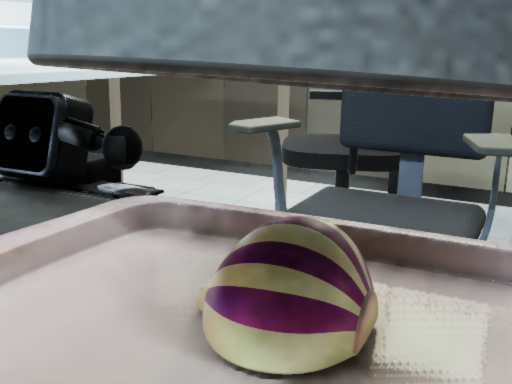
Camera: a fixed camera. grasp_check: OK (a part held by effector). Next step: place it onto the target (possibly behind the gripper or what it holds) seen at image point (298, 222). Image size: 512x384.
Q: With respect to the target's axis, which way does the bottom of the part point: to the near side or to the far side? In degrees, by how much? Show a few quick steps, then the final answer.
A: If it were straight, the part would be seen about 86° from end-on
It's seen about 91° from end-on
Its top leans 91 - 86 = 5° to the far side, so its bottom points to the near side
Answer: near side, 5°

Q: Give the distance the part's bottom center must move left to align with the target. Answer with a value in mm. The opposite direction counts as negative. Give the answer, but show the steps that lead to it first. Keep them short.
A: Bottom at (296, 87), target at (298, 222)
Gap along the axis ≈ 34.9 mm
Pushed straight on, it lands at (291, 221)
Its miss has a component of 6.5 px left
Scale that way ≈ 3.82 px/mm
Offset = 6.5 / 3.82 = 1.7 mm
Answer: -1.7

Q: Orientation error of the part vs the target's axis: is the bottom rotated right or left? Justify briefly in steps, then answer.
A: Bottom at (296, 87)
10 mm back along its center line: (299, 46)
If it were straight, that would be at (297, 45)
The difference has a component of 1.8 px right
At about 4.09 px/mm, that's 1.8 / 4.09 = 0.4 mm
Its top leans asin(0.4 / 10) = 2° that way, so its bottom points left
Answer: left

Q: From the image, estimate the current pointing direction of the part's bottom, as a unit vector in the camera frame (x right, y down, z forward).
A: [-0.07, 0.98, 0.17]
